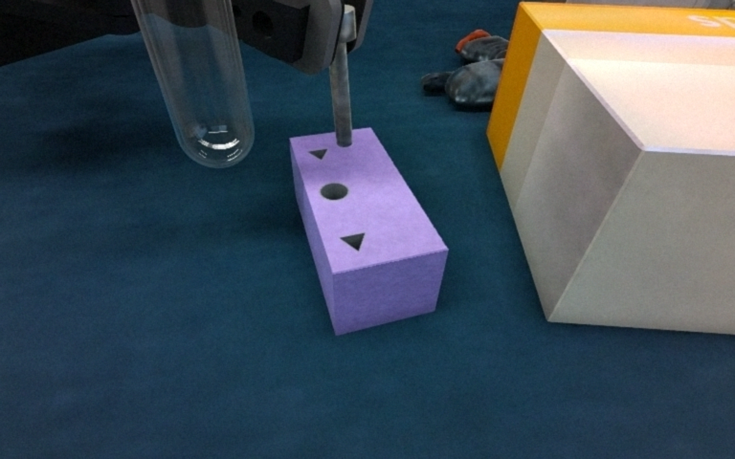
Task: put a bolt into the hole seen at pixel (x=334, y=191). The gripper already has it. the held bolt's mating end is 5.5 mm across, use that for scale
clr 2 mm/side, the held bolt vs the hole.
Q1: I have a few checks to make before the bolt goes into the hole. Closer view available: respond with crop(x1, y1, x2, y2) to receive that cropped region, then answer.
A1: crop(240, 50, 440, 250)
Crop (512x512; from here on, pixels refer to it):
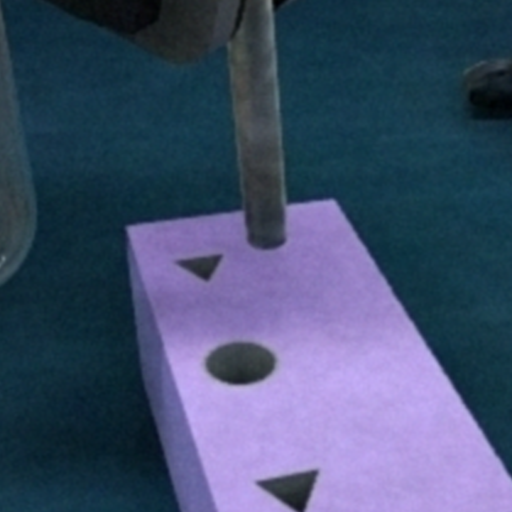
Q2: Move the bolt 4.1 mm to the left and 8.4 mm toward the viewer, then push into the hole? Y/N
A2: No. Swing the bolt's rear end 3° to the right and 2° toward the viewer, pivoting on its lower end. Then make that move, and push it straight in.
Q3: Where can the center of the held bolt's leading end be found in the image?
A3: (267, 241)
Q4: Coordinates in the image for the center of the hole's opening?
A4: (240, 362)
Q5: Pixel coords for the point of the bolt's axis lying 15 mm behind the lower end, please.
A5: (258, 133)
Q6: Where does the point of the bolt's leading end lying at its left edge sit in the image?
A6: (246, 242)
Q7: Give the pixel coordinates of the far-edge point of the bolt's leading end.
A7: (267, 231)
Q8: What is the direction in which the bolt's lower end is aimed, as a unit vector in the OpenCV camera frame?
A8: [0.04, 0.76, 0.65]
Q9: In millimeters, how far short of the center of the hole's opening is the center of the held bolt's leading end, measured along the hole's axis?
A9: 14.0 mm
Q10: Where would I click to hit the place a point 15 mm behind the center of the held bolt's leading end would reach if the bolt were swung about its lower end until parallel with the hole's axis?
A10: (265, 135)
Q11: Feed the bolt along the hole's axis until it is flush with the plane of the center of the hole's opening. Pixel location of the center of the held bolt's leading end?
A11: (268, 326)
